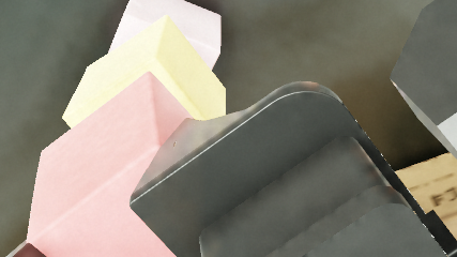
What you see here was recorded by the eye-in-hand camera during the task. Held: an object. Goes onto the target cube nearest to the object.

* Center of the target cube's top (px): [143, 132]
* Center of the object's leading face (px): [139, 155]
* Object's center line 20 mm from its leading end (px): [144, 203]
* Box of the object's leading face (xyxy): [40, 66, 234, 234]
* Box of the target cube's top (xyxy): [59, 56, 226, 200]
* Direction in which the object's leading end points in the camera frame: [-0.12, -0.36, 0.92]
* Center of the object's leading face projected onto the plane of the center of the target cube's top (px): [148, 117]
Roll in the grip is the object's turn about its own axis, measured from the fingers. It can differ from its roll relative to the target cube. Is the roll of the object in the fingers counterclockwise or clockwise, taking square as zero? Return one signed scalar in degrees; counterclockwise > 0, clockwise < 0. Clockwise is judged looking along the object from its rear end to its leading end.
1
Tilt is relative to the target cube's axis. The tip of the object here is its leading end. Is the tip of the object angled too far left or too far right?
Too far left
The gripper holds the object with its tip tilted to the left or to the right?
The tip is tilted to the left.
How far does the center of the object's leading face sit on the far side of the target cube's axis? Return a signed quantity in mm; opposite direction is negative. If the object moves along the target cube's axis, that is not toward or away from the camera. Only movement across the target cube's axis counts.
-5.3
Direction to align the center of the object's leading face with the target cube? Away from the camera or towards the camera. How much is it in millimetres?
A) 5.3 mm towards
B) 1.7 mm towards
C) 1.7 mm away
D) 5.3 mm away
D
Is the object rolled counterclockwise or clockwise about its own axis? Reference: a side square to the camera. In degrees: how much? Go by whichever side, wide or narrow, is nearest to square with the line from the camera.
35° counterclockwise
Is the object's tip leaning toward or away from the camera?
It's leaning away from the camera.
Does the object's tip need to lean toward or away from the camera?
It needs to lean toward the camera.
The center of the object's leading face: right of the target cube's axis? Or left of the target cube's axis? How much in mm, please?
0.6 mm right
